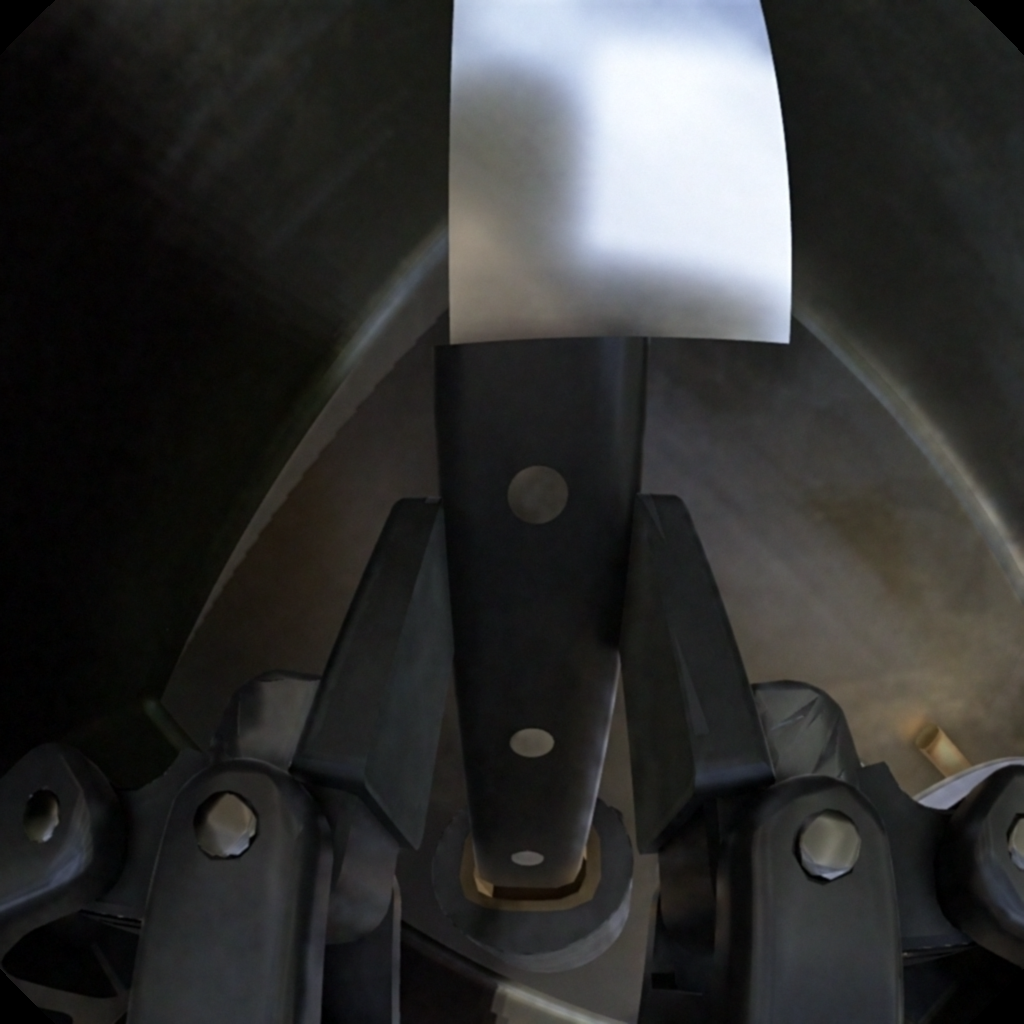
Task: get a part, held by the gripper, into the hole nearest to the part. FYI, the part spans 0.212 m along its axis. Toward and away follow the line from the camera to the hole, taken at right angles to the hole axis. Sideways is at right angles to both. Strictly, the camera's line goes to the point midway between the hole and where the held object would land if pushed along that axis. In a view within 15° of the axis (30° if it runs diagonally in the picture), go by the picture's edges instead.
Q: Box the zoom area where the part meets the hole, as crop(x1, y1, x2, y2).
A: crop(290, 600, 690, 1000)
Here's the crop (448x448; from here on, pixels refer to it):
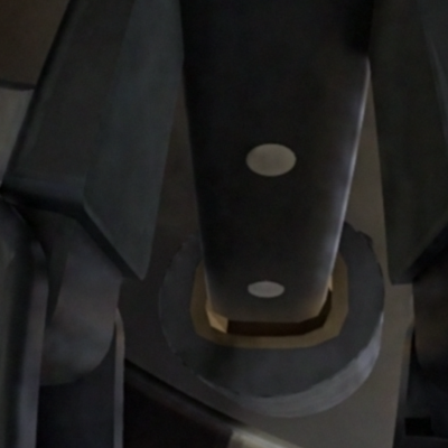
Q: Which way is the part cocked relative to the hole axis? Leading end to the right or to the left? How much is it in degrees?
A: 10.8° left
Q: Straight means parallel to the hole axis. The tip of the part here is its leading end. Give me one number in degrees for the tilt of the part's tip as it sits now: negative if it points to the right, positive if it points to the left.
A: +10.8°
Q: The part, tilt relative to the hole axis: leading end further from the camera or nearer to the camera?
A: Nearer
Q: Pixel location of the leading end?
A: [267, 285]
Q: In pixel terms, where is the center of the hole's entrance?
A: [268, 292]
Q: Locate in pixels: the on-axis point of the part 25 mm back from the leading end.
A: [268, 229]
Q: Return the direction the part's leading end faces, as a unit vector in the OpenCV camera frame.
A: [0.02, 0.93, 0.35]
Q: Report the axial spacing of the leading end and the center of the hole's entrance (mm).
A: 4
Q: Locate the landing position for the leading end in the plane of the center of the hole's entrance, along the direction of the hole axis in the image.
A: [269, 291]
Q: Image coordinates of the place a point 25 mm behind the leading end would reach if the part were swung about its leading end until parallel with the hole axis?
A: [248, 242]
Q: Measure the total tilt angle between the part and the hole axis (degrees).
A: 11.3
